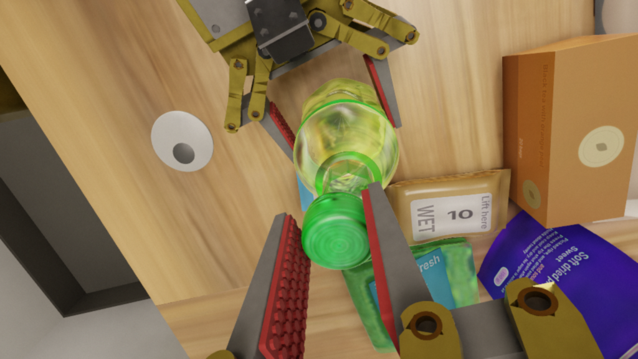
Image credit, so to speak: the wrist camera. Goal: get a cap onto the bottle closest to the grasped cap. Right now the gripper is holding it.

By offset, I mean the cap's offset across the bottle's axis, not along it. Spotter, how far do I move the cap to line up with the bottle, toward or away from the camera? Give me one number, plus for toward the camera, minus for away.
+6.8 mm
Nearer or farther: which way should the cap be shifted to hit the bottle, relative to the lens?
Nearer
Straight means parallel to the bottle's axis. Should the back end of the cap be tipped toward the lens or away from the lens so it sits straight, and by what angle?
Toward the lens, 8°
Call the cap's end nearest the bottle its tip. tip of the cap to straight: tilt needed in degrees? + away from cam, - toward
+8°
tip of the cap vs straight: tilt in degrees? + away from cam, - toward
-8°
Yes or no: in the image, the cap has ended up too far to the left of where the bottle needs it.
Yes
